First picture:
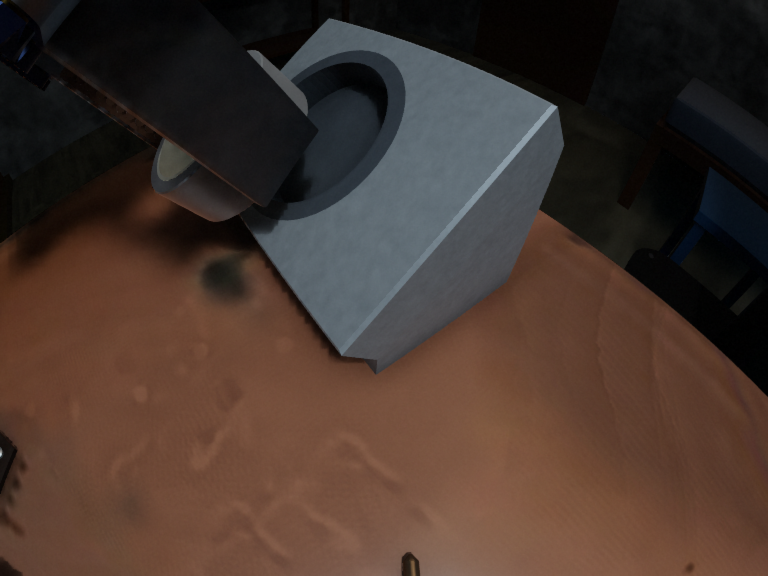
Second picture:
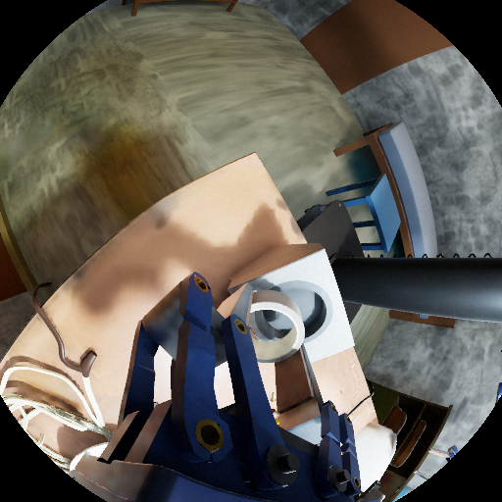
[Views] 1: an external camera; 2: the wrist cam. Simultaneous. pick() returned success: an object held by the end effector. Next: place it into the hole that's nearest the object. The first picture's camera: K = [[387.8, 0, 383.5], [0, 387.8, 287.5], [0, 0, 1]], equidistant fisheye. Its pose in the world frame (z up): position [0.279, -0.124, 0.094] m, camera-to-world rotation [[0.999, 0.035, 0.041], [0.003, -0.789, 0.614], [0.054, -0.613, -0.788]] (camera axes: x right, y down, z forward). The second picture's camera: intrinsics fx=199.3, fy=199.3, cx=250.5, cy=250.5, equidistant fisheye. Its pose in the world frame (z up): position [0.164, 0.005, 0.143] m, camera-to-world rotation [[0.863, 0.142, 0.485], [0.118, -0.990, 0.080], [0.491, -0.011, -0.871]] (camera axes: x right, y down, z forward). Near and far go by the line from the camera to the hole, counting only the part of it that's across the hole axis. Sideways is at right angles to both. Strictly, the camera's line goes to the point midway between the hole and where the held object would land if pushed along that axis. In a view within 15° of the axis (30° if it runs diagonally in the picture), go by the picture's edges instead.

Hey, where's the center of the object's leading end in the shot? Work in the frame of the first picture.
(247, 150)
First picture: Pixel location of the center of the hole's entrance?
(313, 126)
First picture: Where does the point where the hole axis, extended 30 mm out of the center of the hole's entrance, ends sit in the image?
(237, 65)
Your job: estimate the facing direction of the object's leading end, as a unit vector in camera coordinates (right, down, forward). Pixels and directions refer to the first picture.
[0.49, 0.30, 0.82]
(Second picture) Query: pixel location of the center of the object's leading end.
(267, 320)
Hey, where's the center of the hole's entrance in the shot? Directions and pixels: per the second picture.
(294, 316)
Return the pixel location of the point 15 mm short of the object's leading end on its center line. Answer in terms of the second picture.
(266, 332)
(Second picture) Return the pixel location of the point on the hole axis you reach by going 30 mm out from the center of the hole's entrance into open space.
(298, 344)
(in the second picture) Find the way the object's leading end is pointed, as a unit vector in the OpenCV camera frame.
[0.10, -0.18, 0.98]
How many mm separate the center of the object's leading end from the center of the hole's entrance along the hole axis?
7.0 mm
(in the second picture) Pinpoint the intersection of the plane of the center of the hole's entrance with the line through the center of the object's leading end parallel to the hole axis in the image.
(267, 315)
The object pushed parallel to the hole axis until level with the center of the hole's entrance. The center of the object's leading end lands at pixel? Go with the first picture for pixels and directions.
(263, 160)
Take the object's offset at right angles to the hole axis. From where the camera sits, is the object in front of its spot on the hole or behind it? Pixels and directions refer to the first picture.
behind
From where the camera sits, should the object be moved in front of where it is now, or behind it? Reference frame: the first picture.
in front
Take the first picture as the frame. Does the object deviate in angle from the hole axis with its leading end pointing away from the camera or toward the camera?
toward
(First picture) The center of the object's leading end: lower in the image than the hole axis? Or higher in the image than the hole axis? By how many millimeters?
lower, 16.4 mm
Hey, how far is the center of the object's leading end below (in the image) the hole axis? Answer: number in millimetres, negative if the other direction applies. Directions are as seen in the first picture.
16.4
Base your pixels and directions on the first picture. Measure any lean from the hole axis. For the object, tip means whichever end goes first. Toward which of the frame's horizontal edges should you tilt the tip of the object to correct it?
Toward the top edge
